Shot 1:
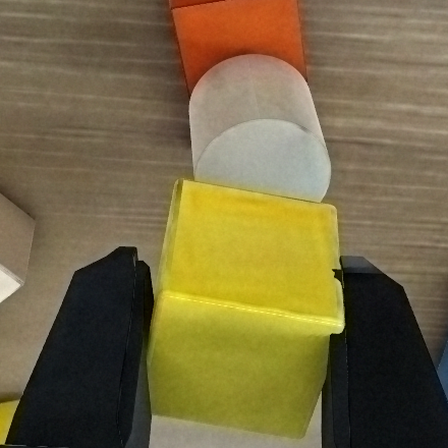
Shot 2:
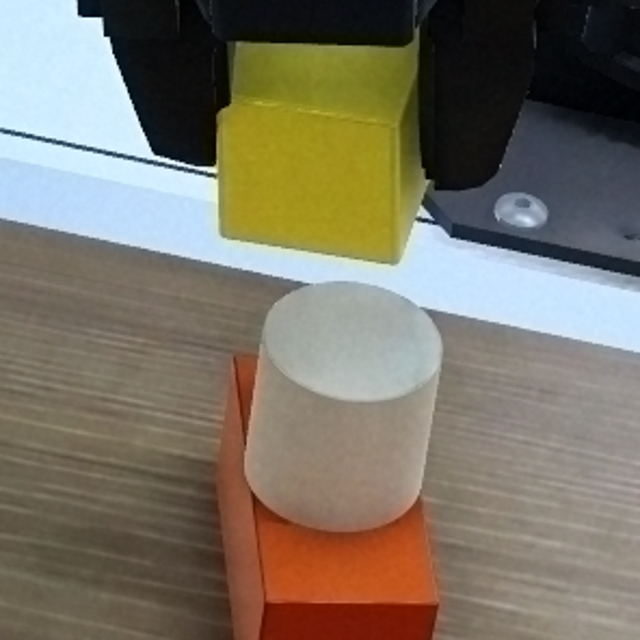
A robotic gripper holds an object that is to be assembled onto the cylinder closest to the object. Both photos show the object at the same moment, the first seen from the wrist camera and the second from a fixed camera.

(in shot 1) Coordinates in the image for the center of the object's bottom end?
x=241, y=249
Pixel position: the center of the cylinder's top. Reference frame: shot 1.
x=263, y=178
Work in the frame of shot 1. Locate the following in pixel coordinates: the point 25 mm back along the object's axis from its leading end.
x=237, y=352
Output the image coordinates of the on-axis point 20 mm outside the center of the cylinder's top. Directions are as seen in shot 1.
x=274, y=237
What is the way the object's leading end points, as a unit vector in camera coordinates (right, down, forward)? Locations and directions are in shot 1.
[0.08, -0.54, 0.84]
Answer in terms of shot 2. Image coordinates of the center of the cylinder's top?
x=353, y=339
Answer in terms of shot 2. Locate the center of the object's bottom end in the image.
x=330, y=195
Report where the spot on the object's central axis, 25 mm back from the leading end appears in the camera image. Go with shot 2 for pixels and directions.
x=329, y=72
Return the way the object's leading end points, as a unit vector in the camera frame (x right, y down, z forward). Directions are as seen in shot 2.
[-0.04, 0.71, 0.70]
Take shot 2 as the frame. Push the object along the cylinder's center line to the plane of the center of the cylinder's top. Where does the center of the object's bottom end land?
x=311, y=321
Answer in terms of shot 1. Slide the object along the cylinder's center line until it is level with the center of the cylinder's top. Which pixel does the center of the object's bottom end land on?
x=230, y=168
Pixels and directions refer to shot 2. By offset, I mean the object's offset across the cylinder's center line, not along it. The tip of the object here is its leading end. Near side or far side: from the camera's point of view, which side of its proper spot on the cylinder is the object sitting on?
Far side
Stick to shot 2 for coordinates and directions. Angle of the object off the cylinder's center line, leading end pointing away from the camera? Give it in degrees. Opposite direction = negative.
2.1
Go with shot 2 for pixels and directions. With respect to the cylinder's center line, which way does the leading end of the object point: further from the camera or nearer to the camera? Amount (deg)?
Further, 2.1°
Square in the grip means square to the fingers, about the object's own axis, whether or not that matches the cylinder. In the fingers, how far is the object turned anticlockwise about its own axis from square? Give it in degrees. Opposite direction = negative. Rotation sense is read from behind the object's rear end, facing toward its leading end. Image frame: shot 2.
-10.9
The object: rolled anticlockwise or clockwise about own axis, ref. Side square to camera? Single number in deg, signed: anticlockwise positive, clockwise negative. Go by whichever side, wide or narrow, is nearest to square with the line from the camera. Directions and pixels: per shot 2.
-14.0
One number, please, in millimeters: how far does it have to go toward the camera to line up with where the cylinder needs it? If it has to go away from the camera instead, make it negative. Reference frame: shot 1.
-3.9 mm
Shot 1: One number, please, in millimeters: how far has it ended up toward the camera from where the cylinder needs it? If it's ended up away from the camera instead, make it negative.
+3.9 mm
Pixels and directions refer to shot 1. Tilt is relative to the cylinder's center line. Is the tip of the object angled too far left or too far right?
Too far right
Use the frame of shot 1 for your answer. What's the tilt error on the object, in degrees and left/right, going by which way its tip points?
7.0° right
